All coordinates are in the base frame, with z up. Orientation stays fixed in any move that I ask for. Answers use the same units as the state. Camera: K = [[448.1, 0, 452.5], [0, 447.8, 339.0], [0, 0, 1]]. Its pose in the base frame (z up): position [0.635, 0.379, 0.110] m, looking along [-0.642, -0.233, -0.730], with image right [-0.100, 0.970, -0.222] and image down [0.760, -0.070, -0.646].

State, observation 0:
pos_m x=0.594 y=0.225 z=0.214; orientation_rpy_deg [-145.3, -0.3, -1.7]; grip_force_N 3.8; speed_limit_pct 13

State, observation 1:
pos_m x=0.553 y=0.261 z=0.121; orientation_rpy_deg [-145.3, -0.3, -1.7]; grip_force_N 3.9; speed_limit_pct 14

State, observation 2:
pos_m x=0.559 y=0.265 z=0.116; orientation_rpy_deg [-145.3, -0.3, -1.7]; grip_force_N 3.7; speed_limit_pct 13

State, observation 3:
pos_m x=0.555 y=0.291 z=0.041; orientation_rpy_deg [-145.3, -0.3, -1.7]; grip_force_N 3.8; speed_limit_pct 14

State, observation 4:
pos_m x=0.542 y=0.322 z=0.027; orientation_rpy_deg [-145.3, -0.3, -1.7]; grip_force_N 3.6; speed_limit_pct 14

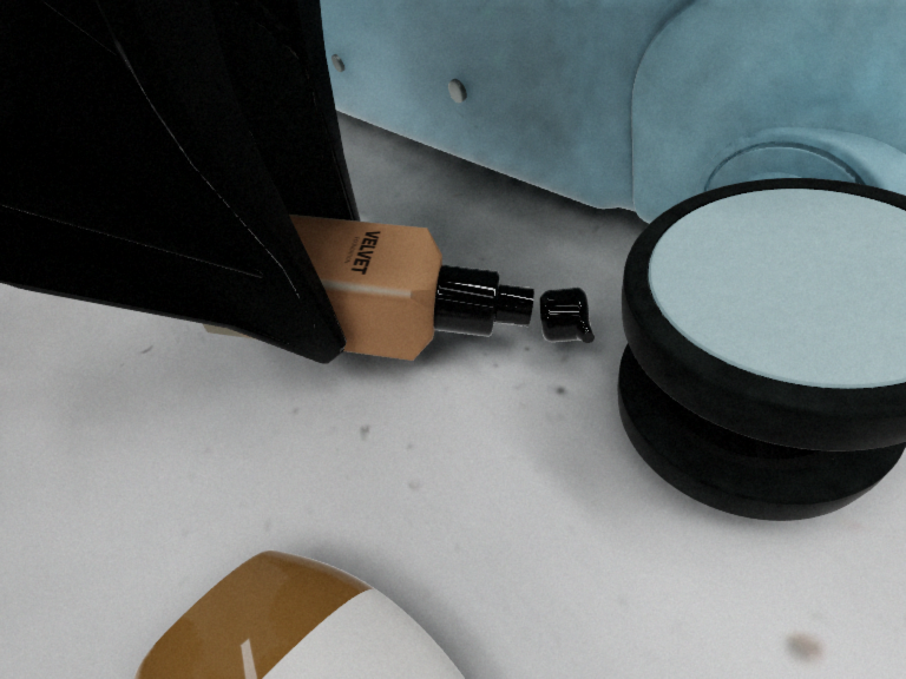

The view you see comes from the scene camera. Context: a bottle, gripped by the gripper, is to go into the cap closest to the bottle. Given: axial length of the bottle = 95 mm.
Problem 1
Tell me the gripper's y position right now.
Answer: 0.322
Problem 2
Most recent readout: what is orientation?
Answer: [-145.3, -0.3, -1.7]
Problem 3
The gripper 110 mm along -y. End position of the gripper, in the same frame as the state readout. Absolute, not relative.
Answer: x=0.542 y=0.212 z=0.027
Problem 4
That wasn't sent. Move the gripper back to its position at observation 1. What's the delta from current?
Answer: x=0.011 y=-0.061 z=0.094
